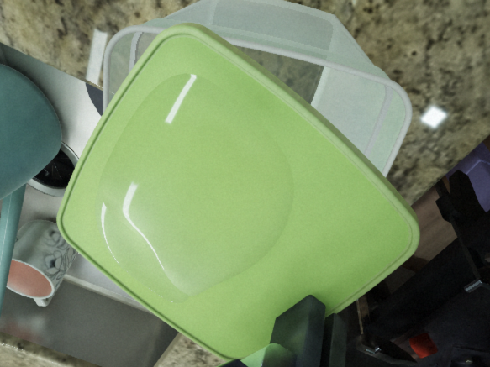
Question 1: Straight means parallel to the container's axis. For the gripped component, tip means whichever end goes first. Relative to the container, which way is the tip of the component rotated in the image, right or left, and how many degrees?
Right, 8 degrees
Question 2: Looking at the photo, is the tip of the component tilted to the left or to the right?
To the right.
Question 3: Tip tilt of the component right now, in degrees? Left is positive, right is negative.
-8°
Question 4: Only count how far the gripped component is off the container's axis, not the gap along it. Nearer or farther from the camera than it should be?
farther
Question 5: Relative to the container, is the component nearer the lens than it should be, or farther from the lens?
Farther
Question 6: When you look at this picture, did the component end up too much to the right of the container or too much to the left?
left
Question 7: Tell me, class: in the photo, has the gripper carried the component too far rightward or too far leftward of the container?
It has carried it too far leftward.
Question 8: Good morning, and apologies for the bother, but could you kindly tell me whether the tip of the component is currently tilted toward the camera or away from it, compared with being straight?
Away
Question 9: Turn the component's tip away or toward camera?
toward
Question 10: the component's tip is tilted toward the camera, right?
no
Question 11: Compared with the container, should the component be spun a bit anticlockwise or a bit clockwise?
anticlockwise
